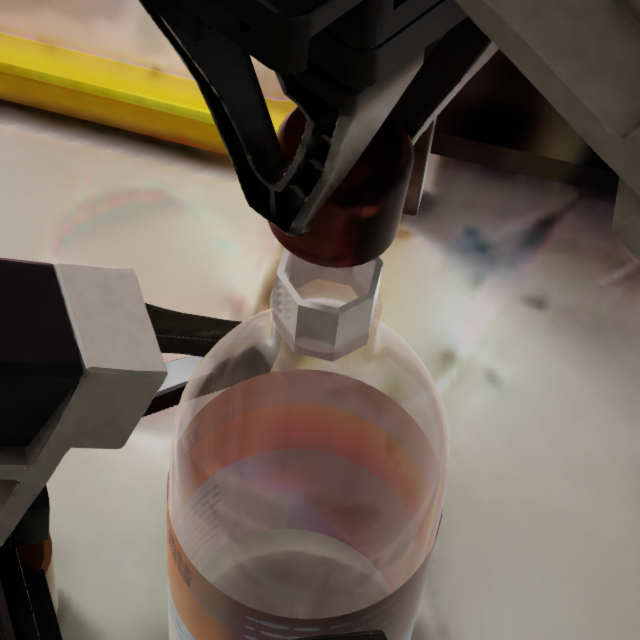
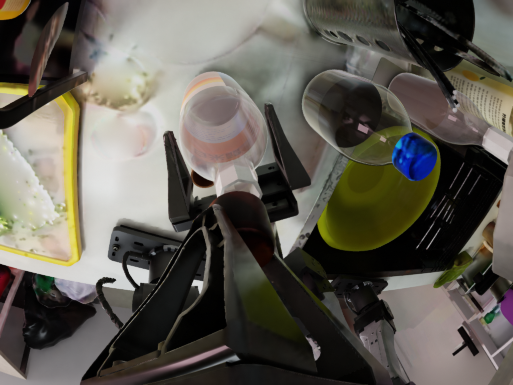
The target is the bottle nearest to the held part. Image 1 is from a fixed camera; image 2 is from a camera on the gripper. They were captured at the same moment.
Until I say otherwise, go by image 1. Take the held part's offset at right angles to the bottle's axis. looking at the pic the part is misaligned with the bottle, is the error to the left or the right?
to the left

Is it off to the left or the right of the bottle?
left

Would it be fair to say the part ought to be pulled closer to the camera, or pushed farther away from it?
pulled

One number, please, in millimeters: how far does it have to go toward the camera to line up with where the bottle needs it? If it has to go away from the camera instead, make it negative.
+4 mm

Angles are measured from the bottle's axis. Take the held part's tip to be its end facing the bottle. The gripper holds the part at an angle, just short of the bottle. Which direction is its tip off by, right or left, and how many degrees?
Left, 3 degrees

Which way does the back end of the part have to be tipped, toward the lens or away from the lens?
Toward the lens

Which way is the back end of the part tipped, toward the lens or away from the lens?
Away from the lens
